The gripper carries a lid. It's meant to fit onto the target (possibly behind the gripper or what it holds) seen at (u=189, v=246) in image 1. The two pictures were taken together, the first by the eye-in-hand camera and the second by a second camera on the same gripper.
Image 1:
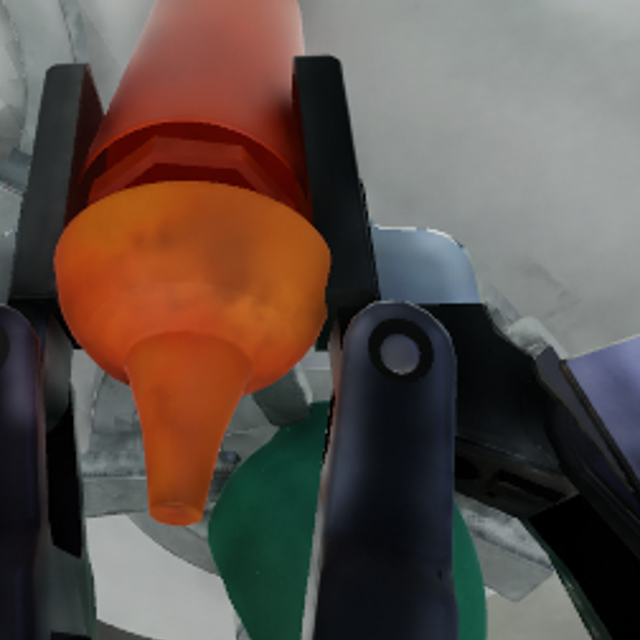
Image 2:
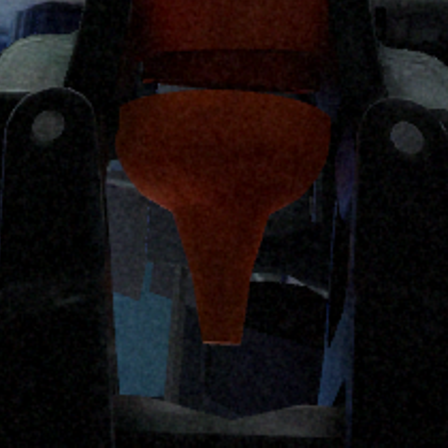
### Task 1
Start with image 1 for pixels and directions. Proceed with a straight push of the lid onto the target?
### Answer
No. Swing the lid's tail end 15.7 deg toward the viewer, pivoting on its leading end. Then push it straight on.
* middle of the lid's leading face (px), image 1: (192, 273)
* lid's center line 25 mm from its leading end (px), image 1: (189, 473)
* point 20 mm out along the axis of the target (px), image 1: (183, 354)
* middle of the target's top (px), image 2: (227, 86)
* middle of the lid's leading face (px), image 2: (222, 122)
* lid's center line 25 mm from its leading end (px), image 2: (213, 307)
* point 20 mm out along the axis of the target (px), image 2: (220, 224)
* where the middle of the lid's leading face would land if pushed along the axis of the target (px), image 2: (224, 86)
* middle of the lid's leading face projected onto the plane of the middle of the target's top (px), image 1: (193, 248)
